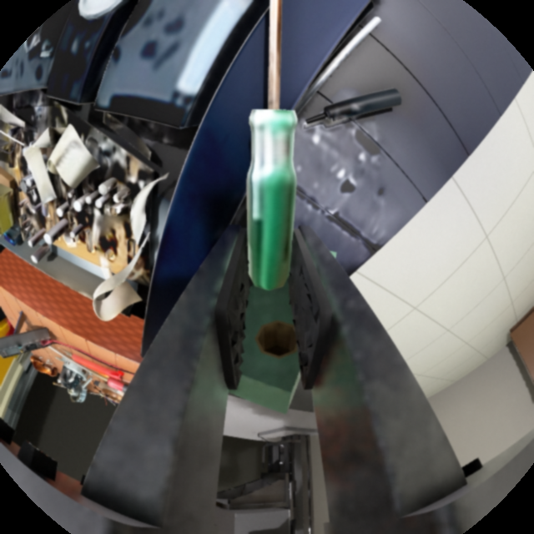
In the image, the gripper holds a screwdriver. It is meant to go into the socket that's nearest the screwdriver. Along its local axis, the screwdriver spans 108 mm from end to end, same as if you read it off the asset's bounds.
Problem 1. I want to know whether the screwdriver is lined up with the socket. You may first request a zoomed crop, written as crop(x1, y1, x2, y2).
crop(120, 110, 440, 430)
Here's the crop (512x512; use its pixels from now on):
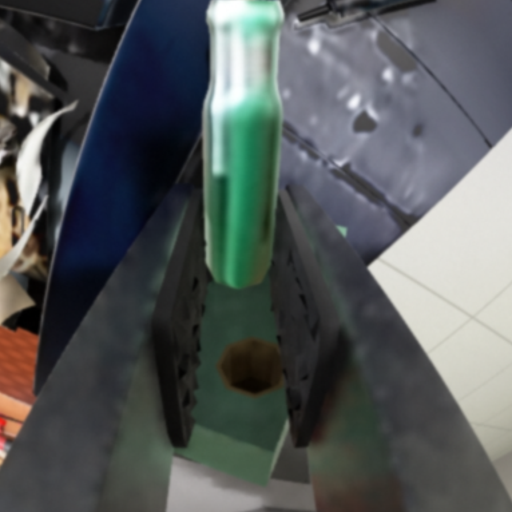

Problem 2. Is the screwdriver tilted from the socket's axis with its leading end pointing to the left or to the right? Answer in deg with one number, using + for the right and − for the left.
-2

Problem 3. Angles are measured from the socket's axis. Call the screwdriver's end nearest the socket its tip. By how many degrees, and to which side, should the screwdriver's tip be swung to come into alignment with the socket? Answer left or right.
2 degrees, right

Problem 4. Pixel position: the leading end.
(238, 270)

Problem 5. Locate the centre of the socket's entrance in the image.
(253, 365)

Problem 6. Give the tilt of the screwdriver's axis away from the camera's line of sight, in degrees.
47

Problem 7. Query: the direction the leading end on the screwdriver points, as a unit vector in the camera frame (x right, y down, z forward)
[-0.02, 0.77, 0.64]

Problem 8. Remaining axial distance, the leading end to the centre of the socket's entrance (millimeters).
37.1 mm

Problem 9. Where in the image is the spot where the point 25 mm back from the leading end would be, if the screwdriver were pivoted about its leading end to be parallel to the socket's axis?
(237, 166)

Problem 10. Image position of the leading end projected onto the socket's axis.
(257, 271)

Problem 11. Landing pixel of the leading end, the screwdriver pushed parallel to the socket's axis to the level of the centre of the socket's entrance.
(238, 365)
